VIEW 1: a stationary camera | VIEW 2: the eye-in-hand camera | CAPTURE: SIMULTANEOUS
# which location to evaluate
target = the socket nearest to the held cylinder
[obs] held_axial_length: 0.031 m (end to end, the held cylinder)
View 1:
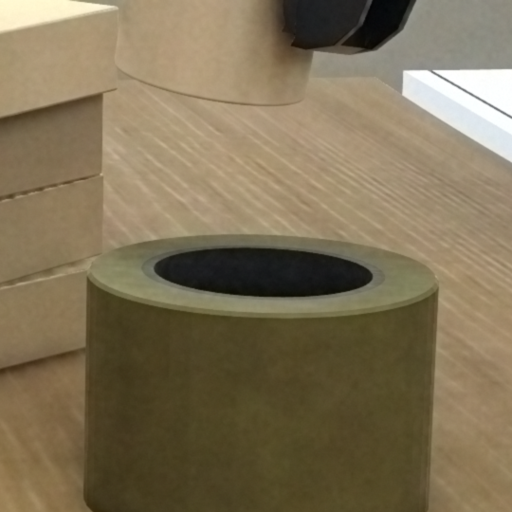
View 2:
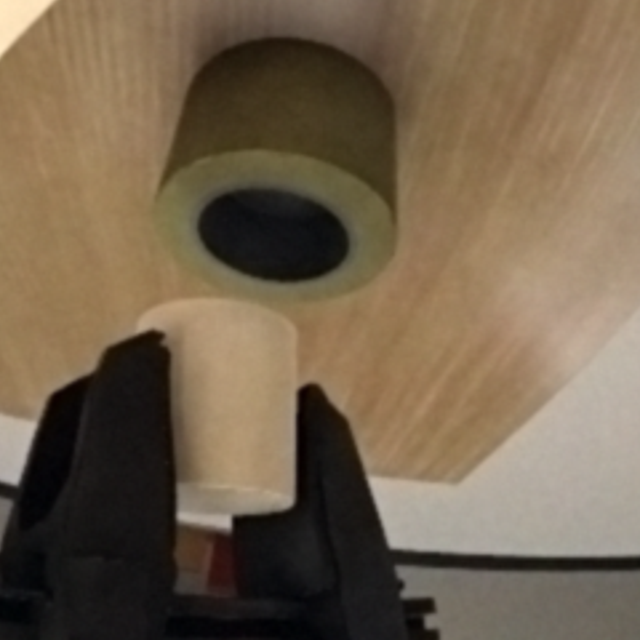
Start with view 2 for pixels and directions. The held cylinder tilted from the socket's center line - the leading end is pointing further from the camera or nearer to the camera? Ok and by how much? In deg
nearer, 4.0°
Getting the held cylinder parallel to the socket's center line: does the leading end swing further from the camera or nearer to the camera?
further
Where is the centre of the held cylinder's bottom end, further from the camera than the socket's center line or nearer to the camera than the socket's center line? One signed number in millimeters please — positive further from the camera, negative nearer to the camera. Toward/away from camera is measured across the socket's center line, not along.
-7.0
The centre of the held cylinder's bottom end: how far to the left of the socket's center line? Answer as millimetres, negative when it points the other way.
7.5
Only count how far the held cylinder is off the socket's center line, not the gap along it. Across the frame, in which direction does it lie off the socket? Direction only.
left
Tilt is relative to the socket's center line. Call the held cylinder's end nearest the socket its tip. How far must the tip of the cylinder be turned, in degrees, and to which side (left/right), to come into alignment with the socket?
7.2 degrees, right
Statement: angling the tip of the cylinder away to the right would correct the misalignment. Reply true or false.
true
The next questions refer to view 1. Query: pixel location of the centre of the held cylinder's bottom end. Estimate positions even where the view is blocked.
(209, 80)
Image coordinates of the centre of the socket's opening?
(263, 271)
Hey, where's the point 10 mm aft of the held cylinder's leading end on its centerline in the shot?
(220, 13)
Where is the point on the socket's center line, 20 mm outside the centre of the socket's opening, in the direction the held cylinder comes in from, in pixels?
(267, 138)
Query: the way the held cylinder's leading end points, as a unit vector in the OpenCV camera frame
[-0.17, 0.93, 0.31]
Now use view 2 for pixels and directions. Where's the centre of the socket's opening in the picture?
(273, 239)
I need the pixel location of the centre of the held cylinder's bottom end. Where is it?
(217, 331)
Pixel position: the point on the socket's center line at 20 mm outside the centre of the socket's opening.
(260, 321)
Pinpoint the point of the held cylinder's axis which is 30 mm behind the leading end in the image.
(209, 497)
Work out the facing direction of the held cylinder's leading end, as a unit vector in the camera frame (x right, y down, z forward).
[0.05, -0.83, 0.55]
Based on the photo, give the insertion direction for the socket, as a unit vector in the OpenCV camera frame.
[0.17, -0.78, 0.61]
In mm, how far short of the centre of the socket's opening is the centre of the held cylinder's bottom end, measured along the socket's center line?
27.5 mm
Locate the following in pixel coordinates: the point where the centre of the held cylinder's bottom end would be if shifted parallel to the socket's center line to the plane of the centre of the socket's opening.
(240, 212)
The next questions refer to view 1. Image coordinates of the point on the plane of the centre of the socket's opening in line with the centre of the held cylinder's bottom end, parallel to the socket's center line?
(205, 261)
